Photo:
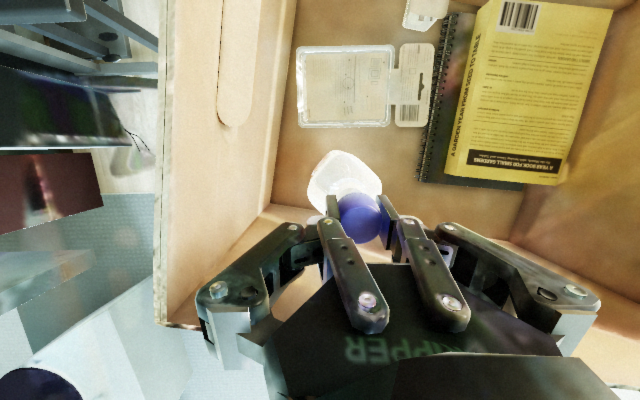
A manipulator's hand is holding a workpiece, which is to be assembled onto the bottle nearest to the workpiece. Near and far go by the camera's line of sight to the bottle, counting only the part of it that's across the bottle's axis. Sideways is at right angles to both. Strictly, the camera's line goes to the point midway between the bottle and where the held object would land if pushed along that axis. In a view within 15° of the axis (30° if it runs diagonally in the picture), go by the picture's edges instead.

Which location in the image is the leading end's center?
[355, 210]
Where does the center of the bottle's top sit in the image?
[350, 202]
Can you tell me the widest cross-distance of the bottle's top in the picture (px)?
30 px
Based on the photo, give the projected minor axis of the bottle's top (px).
28 px
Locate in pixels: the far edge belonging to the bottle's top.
[357, 215]
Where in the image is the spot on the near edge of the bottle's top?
[344, 189]
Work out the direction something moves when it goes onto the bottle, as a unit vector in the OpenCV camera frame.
[0.00, -0.22, 0.97]
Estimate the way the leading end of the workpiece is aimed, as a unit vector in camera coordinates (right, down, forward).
[-0.01, -0.38, 0.92]
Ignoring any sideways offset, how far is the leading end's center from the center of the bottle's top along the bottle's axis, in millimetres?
Can't tell exactly from this far: probably 2 to 22 mm. A closer look would settle it.
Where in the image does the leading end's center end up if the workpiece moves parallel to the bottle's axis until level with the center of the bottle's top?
[351, 204]
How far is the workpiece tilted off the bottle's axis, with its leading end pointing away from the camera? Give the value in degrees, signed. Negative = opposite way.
-9
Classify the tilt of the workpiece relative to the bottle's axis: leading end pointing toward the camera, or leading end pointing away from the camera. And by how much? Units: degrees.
toward, 9°
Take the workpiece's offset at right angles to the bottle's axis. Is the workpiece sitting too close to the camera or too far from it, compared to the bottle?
Too far
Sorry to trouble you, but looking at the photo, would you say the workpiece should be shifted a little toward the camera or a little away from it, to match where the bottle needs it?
toward
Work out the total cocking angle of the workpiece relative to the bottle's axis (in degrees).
10°
